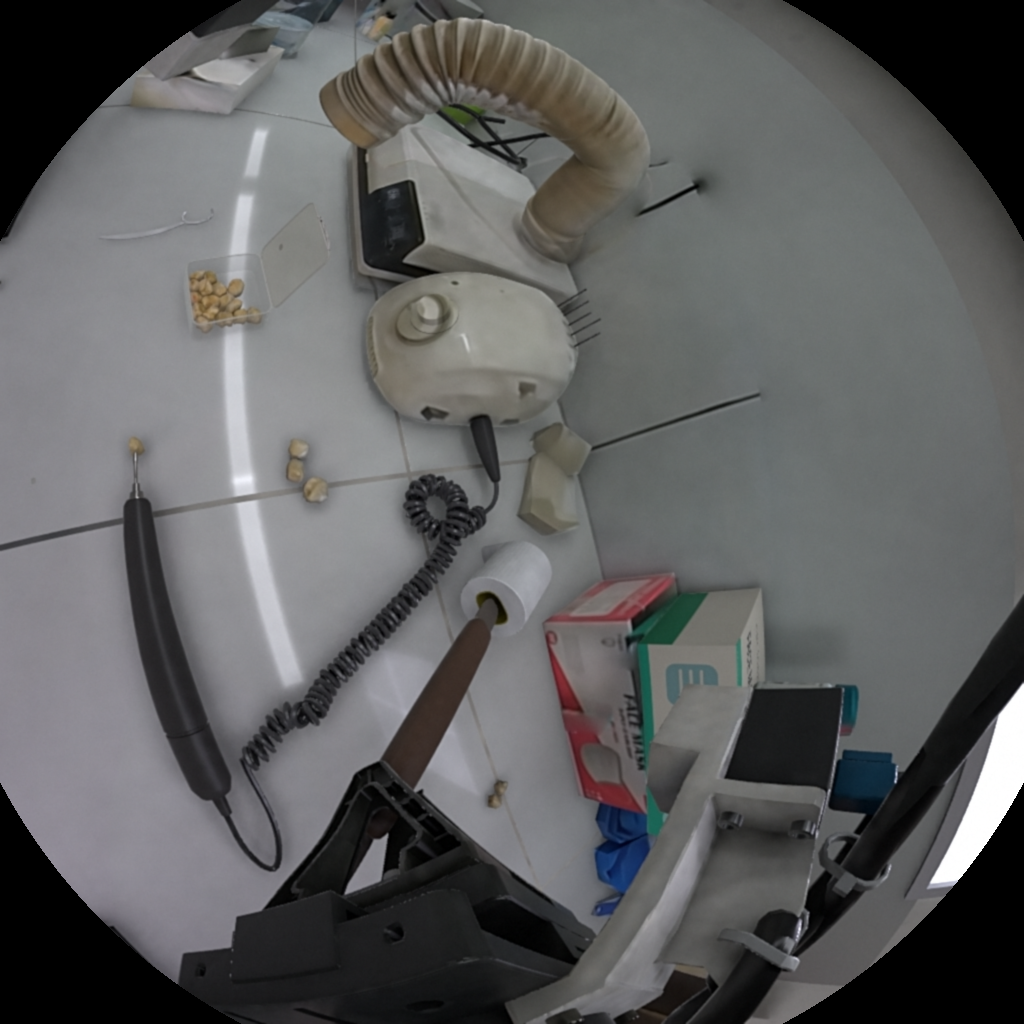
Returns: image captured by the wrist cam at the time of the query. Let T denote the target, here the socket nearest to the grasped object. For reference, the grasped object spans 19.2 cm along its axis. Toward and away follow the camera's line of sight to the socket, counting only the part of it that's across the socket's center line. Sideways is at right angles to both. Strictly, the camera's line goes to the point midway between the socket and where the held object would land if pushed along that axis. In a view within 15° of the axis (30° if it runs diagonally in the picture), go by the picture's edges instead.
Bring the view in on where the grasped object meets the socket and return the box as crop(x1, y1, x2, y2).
crop(420, 550, 540, 670)
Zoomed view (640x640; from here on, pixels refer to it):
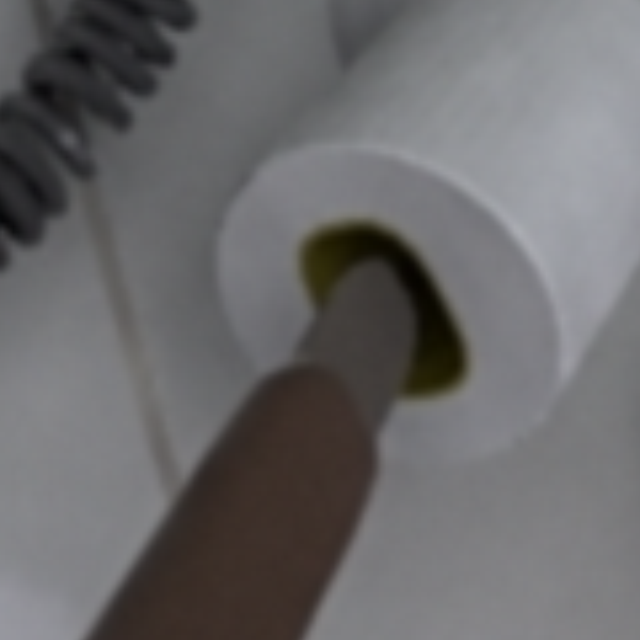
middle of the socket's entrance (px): (383, 312)
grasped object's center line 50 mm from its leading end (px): (232, 582)
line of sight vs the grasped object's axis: 40°
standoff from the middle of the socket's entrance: 2.3 mm
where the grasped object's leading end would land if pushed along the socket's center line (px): (405, 276)
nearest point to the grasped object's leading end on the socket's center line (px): (375, 322)
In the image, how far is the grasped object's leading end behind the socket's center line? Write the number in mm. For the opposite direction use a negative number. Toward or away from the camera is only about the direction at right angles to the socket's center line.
-6.3
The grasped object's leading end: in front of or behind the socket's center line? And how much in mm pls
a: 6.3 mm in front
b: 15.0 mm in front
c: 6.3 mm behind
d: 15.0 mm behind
a
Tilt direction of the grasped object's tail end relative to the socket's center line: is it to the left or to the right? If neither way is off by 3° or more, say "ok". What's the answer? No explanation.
right
